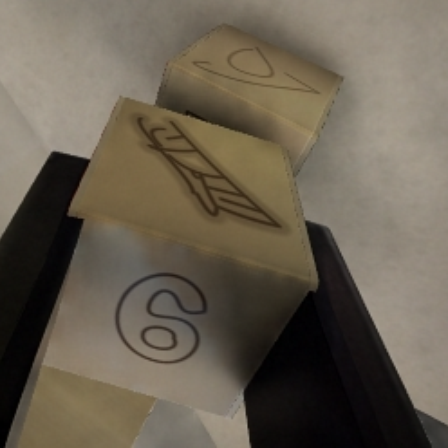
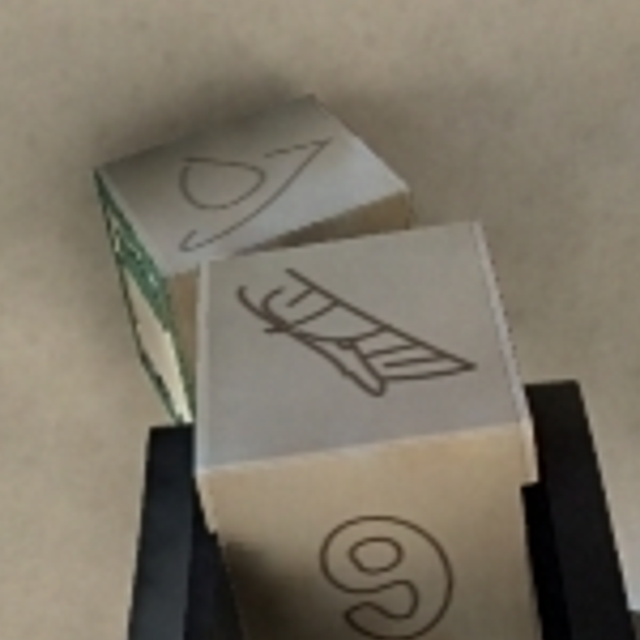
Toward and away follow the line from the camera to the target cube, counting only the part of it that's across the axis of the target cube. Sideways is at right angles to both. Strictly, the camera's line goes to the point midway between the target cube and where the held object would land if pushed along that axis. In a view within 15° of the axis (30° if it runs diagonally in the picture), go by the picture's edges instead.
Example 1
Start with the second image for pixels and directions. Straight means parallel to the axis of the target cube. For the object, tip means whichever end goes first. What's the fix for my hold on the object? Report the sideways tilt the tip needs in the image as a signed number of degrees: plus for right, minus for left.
-21°
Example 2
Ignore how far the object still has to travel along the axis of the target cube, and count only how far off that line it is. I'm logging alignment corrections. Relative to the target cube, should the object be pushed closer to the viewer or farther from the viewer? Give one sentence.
It should be pushed farther from the viewer.
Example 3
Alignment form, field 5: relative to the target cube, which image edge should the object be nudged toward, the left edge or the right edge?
Left edge
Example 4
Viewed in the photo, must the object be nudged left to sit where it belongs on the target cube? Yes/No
Yes
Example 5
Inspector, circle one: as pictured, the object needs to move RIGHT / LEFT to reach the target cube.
Left
